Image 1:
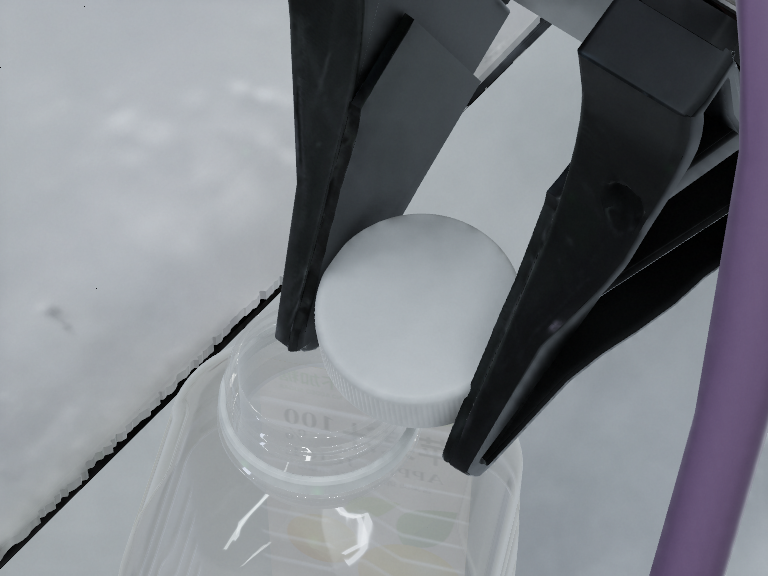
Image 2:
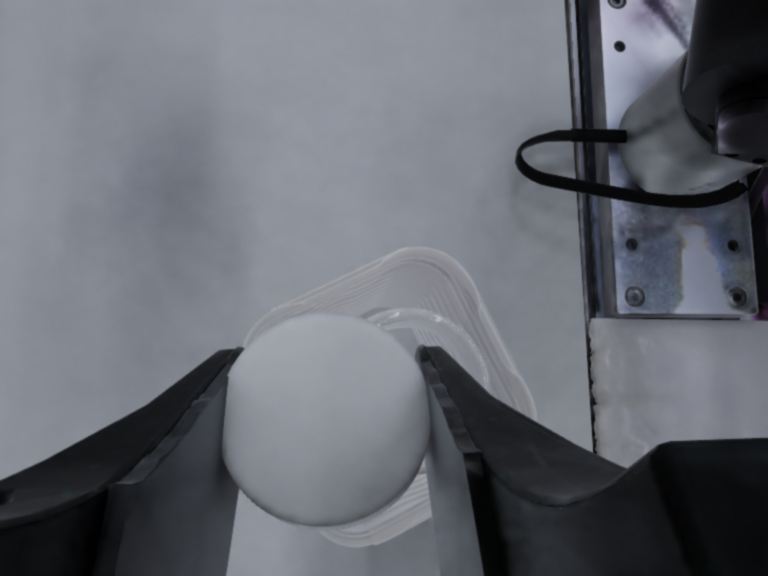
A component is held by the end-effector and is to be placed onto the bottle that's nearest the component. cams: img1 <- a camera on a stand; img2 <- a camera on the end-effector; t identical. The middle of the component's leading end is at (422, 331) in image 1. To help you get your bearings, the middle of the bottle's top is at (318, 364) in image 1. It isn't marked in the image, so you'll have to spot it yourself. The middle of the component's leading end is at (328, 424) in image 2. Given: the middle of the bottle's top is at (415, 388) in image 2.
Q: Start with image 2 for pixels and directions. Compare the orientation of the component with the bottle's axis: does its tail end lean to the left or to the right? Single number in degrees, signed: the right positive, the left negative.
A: -4
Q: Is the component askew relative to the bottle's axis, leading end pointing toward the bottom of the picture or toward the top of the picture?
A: down
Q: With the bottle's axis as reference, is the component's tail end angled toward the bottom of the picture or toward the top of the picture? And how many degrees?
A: up, 12 degrees
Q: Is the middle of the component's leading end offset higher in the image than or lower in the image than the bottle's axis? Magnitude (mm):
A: lower, 7 mm
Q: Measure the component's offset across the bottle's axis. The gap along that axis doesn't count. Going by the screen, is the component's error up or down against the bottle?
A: The error is down on the screen.
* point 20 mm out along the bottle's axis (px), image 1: (316, 304)
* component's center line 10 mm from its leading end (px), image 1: (419, 310)
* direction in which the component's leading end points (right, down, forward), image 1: [0.08, 0.41, 0.91]
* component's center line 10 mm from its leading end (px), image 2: (324, 414)
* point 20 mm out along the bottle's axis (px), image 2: (428, 387)
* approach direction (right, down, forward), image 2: [-0.09, 0.16, 0.98]
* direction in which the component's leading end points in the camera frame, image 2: [-0.02, 0.36, 0.93]
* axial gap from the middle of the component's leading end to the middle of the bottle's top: 21 mm
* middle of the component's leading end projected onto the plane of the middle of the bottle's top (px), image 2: (327, 421)
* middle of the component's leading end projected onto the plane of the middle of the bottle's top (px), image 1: (420, 394)
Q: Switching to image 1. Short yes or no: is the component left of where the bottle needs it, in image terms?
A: No
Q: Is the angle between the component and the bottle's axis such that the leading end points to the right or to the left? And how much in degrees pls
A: right, 5 degrees
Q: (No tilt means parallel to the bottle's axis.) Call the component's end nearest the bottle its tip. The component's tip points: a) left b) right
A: b
